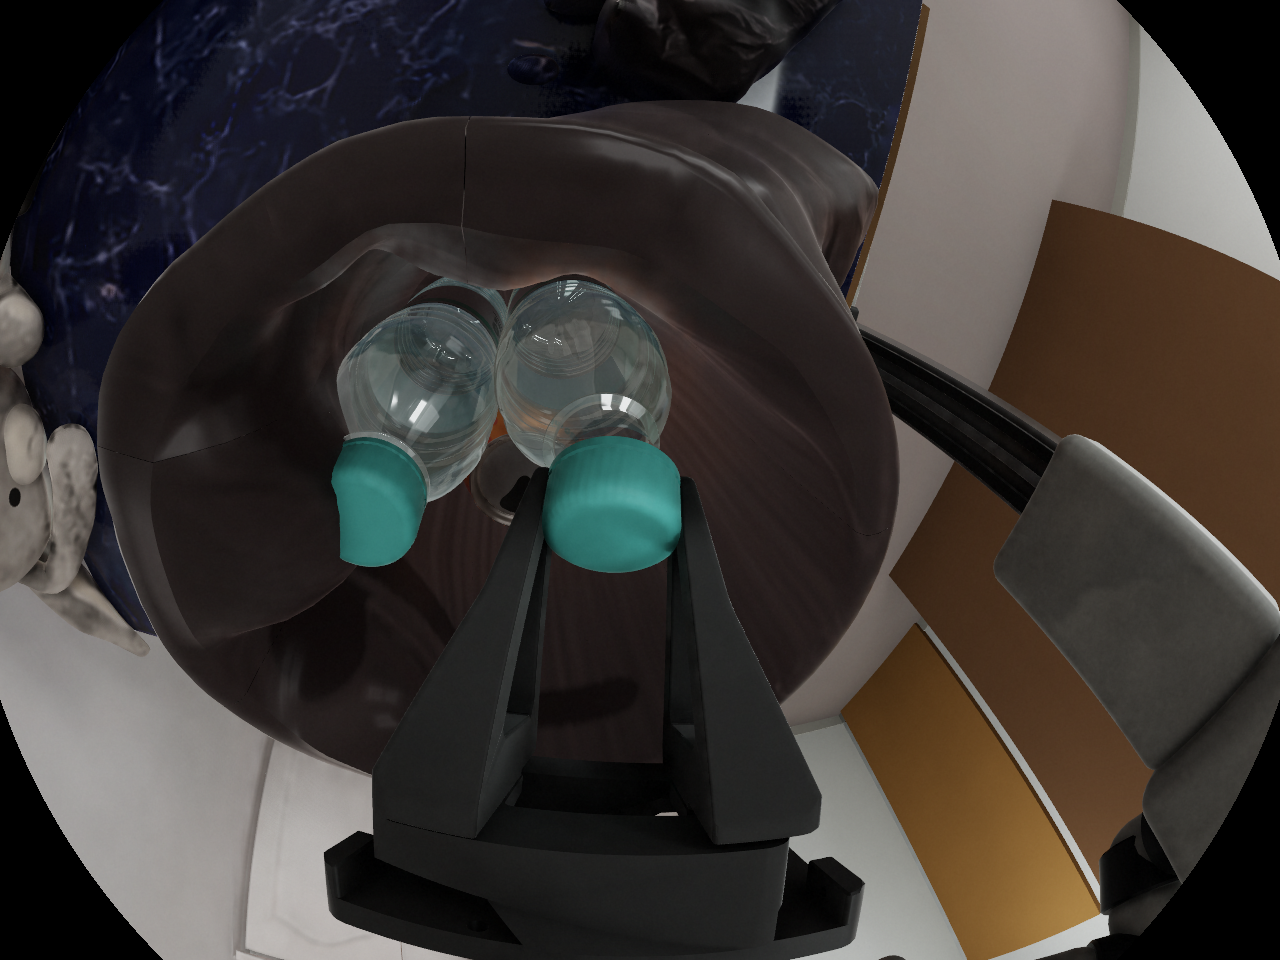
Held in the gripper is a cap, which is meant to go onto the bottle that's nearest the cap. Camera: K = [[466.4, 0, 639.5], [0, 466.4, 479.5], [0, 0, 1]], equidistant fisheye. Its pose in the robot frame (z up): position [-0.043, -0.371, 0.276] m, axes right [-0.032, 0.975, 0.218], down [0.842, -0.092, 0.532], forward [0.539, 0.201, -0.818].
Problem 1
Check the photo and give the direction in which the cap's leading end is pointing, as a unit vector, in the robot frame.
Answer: [-0.28, 0.21, -0.94]

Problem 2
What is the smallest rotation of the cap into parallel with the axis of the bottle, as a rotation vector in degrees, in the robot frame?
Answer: [-12, -17, 0]

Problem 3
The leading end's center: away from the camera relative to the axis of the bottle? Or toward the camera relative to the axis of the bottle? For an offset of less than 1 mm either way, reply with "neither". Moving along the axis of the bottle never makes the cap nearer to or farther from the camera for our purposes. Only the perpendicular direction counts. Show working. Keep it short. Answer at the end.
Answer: Leading end at [614, 483], bottle at [602, 450]
Gap along the axis ≈ 17.1 mm
Pushed straight on, it lands at [603, 448]
Its miss has a component of 1.1 px toward the camera
Scale that way ≈ 3.23 px/mm
Offset = 1.1 / 3.23 = 0.3 mm
Answer: neither

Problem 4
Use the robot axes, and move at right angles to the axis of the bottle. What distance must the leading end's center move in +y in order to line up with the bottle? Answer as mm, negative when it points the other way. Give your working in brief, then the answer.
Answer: Move right ≈ -0.2 mm, along [-0.26, 0.97, 0.00]
Move away from the camera ≈ 0.3 mm, along [0.97, 0.26, 0.00]
y: -0.2 × 0.97 + 0.3 × 0.26 = -0.1 mm
Answer: -0.1

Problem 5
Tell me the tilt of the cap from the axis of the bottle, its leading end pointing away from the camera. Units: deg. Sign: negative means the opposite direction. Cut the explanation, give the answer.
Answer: -13

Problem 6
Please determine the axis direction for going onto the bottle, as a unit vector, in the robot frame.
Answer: [0.00, 0.00, -1.00]

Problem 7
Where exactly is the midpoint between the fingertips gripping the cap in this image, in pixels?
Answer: [614, 480]

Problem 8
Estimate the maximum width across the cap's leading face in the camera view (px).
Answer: 132 px

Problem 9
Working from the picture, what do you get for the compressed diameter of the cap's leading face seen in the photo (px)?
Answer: 86 px

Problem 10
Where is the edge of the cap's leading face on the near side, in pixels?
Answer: [594, 436]

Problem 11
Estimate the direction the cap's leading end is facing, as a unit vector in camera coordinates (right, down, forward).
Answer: [0.01, -0.76, 0.65]

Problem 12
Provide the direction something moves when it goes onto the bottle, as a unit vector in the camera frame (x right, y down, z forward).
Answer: [-0.22, -0.53, 0.82]

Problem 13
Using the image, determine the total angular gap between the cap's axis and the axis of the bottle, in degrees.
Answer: 21°
